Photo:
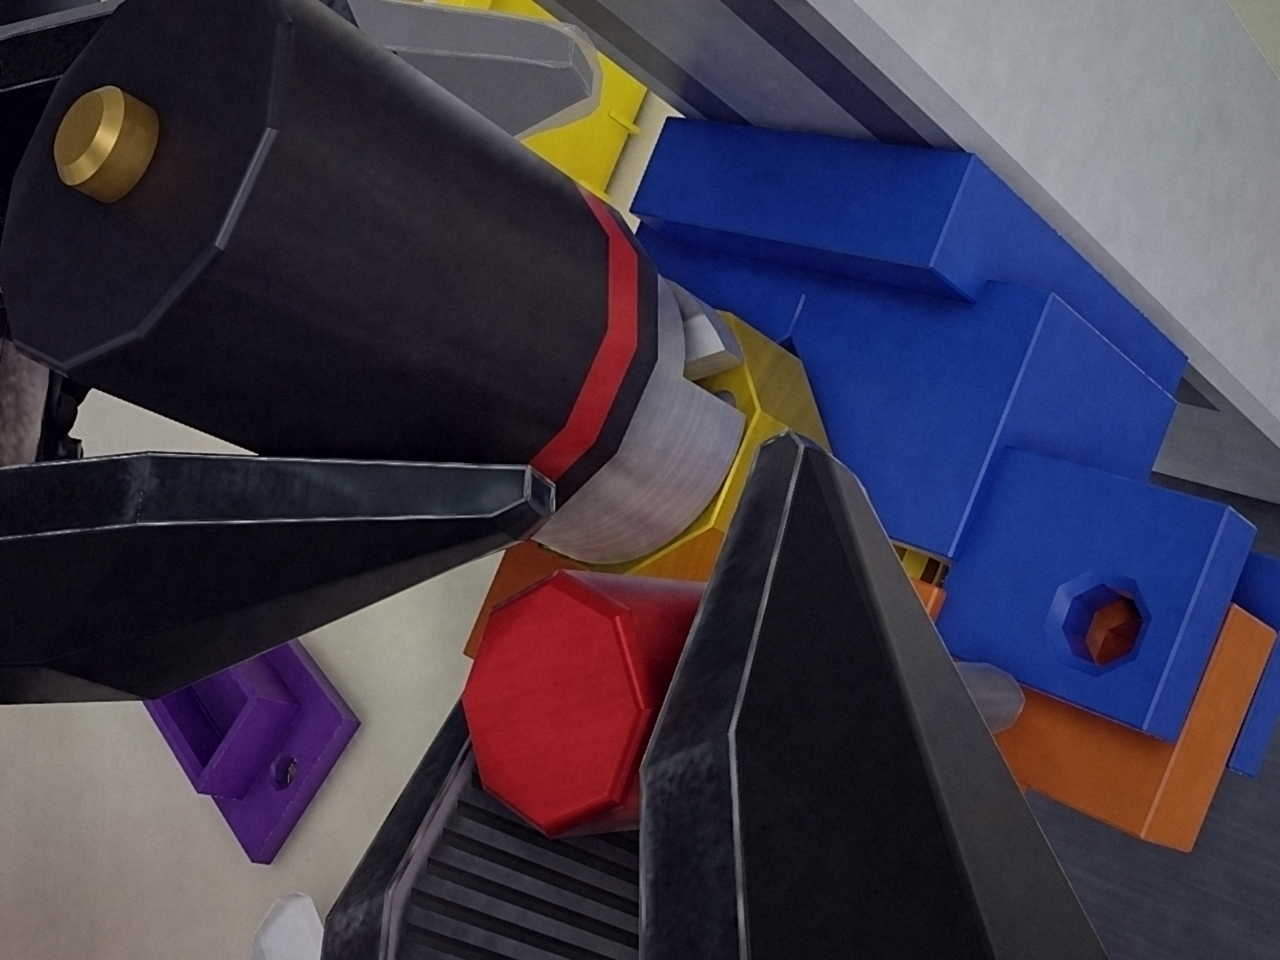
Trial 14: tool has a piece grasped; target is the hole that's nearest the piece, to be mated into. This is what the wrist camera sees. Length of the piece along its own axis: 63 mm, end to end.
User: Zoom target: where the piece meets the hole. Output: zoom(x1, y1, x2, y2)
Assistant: zoom(800, 450, 1280, 930)
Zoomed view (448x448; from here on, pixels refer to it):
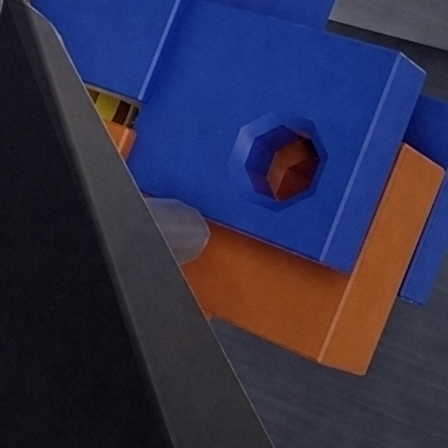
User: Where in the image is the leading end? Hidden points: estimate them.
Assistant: (198, 232)
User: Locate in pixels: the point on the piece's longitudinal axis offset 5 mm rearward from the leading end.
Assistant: (174, 233)
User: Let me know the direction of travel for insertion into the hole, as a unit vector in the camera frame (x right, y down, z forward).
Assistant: [0.62, 0.28, 0.73]
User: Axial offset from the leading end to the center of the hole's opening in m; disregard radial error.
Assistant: 0.0061 m
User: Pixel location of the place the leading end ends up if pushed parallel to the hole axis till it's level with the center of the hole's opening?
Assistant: (224, 243)
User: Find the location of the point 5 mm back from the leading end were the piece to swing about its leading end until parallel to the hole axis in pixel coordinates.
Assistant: (175, 223)
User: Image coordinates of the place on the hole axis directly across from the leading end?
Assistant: (252, 146)
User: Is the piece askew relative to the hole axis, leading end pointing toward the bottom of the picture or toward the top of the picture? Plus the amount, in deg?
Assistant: Up, 10°
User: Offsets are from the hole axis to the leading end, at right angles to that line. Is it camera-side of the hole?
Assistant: No.
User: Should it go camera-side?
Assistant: Yes.
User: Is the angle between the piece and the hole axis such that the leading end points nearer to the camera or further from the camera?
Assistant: Further
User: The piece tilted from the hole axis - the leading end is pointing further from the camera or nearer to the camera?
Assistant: Further
